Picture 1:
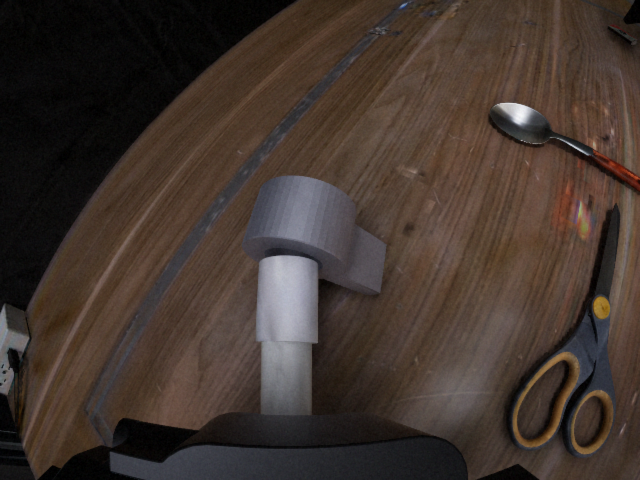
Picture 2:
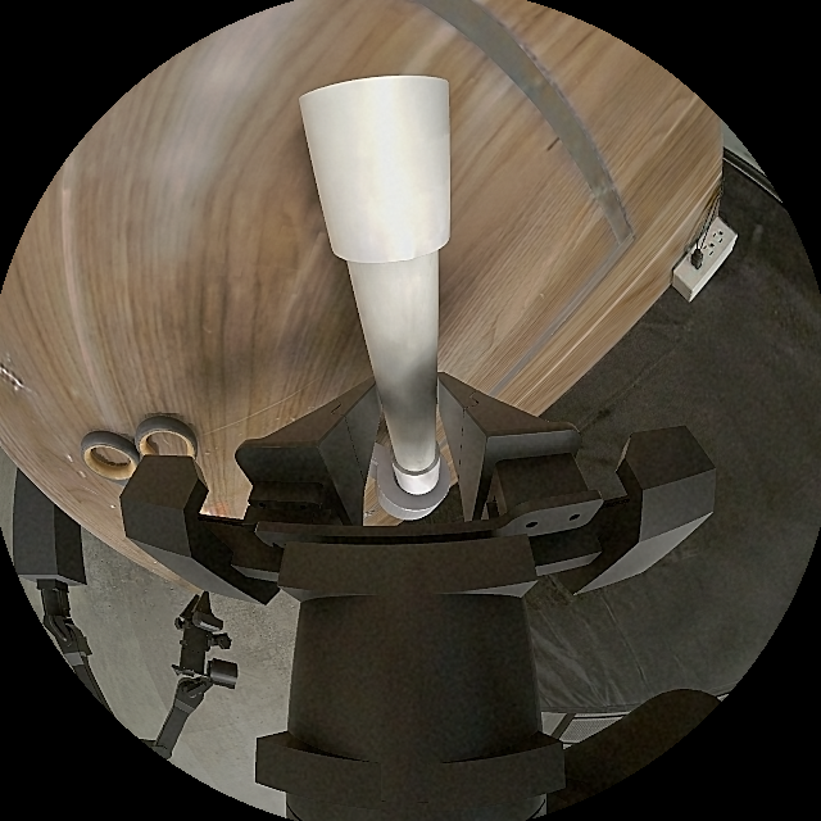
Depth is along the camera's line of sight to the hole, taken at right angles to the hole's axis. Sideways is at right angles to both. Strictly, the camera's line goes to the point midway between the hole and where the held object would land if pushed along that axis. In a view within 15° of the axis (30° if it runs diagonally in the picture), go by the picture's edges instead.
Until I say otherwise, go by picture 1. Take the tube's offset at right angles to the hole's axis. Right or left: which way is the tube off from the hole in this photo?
It's off to the left.

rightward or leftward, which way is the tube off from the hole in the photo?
leftward

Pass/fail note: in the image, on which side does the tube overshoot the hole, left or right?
Left

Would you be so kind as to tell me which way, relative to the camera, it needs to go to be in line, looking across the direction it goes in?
Away from the camera

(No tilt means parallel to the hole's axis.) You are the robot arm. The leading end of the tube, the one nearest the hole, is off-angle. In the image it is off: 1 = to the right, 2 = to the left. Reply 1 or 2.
2

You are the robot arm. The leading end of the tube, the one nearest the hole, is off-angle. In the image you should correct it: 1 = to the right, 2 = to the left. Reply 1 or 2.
1

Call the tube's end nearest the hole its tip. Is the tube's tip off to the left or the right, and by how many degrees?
The left, 12°
